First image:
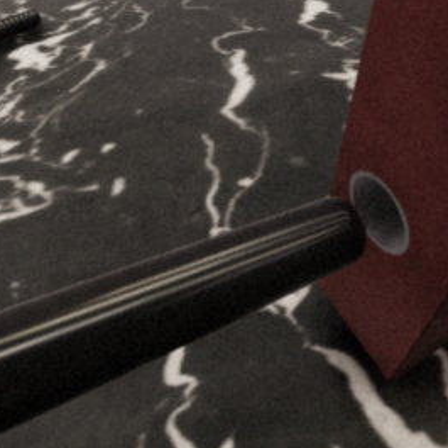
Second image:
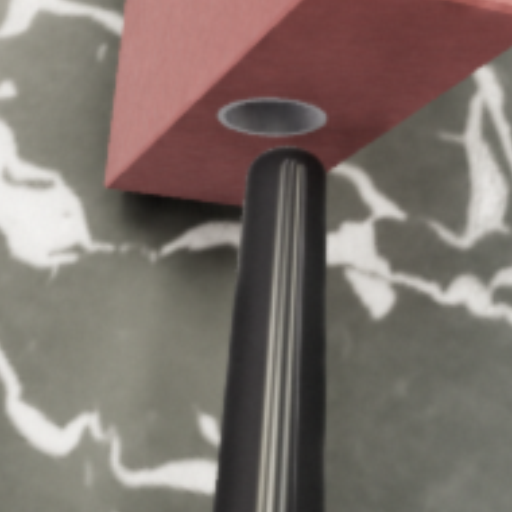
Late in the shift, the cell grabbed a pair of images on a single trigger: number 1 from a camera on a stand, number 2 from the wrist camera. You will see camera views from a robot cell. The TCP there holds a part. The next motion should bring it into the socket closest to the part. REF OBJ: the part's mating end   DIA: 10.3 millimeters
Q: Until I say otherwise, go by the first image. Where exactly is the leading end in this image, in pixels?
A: (358, 222)

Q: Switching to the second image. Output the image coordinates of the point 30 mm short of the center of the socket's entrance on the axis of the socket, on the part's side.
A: (258, 389)

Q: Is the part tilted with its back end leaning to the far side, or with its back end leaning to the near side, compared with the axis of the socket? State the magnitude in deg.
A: near side, 7 deg

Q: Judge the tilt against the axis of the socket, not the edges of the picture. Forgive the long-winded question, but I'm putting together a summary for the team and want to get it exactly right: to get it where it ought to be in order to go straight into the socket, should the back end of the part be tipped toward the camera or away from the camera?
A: Away

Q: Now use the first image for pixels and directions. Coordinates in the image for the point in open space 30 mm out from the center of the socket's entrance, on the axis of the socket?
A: (178, 322)

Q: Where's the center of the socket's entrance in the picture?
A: (377, 213)

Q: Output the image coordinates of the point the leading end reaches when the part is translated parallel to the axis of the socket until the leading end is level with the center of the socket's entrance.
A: (386, 207)

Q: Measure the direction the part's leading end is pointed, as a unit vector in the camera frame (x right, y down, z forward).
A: [0.85, -0.30, 0.43]

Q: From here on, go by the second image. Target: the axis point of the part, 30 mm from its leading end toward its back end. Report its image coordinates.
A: (274, 426)

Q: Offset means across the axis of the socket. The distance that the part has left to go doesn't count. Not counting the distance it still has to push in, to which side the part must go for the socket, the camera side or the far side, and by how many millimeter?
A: To the far side, 2.3 mm.

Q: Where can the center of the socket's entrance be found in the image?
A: (272, 117)

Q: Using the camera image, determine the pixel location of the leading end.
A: (288, 150)

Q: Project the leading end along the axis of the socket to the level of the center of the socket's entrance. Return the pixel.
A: (289, 111)

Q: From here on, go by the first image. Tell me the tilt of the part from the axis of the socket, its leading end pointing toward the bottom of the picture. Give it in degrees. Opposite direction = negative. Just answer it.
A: 5

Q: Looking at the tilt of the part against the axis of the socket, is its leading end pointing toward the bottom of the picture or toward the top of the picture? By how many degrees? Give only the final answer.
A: down, 5 deg

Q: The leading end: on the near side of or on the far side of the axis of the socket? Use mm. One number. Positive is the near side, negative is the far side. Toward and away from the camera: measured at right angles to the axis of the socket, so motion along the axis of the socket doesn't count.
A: 3.0
